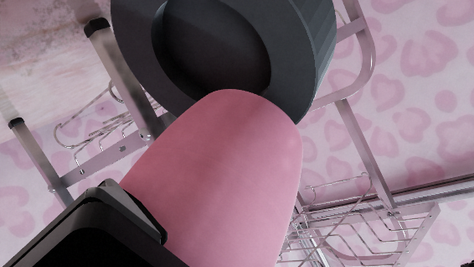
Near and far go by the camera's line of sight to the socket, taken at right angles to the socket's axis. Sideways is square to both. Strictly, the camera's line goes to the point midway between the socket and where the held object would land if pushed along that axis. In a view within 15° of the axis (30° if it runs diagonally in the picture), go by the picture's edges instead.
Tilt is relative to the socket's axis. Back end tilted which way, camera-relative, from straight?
Away from the camera.

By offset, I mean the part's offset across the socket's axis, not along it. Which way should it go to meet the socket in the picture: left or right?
Left

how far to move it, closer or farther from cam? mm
closer, 12.8 mm

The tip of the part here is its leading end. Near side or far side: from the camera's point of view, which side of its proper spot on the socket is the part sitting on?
Far side

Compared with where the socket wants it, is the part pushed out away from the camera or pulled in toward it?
Pushed out
